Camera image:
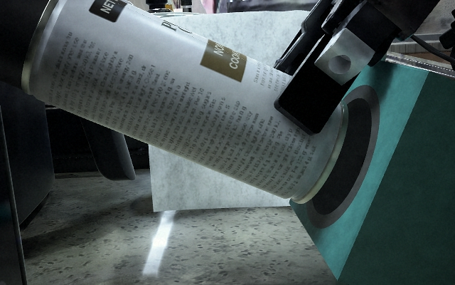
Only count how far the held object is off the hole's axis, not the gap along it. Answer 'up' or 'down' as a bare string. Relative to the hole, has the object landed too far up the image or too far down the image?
down
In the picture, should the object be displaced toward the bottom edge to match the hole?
No
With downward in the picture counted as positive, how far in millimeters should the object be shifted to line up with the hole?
-1.2 mm
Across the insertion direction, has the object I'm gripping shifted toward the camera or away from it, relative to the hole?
It has shifted away from the camera.
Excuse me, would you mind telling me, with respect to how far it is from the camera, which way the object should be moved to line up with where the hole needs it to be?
Nearer the camera
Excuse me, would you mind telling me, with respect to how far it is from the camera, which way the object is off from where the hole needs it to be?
Too far from the camera
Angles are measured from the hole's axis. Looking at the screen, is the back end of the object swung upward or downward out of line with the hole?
upward
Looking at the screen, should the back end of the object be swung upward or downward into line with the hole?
downward
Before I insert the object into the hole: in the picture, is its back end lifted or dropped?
Lifted
